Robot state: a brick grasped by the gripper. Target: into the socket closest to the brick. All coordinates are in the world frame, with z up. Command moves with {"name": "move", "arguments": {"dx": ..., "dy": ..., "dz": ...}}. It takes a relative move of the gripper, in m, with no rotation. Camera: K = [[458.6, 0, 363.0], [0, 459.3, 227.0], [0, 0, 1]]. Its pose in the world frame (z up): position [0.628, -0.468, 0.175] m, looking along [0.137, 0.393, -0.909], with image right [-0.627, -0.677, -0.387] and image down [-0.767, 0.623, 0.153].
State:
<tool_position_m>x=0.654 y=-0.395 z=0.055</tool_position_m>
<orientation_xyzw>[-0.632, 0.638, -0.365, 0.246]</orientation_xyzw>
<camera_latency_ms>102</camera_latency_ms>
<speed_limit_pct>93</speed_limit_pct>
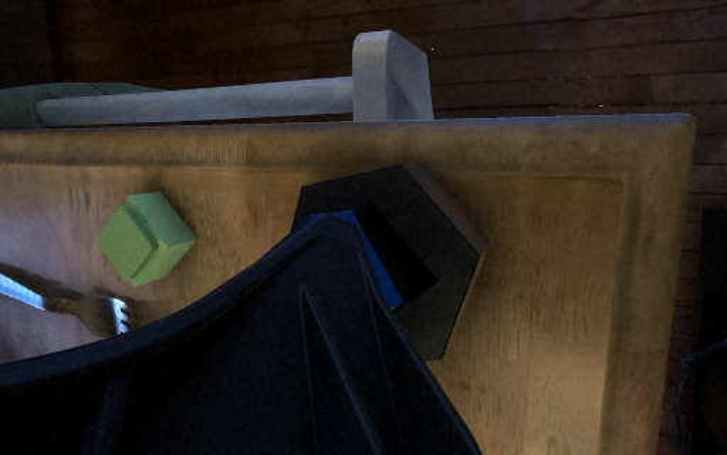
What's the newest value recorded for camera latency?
102 ms
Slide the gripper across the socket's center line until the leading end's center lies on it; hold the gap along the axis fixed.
{"name": "move", "arguments": {"dx": -0.002, "dy": 0.001, "dz": 0.000}}
